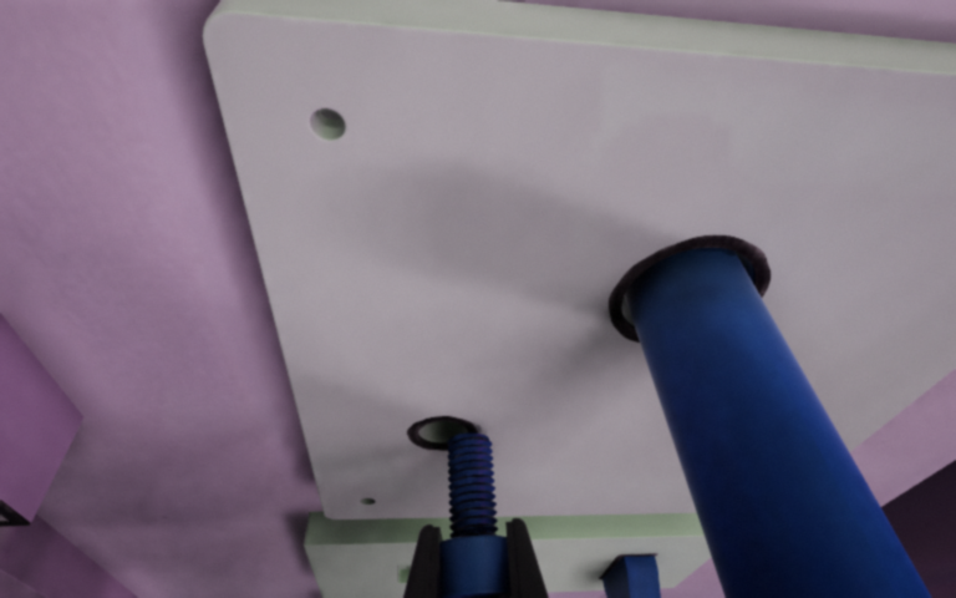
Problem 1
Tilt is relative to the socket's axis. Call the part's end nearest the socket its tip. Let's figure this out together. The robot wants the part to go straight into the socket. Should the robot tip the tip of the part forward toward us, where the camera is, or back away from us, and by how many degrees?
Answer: Back away from us, 9 degrees.
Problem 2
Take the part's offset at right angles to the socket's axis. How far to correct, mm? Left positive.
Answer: 4.8 mm
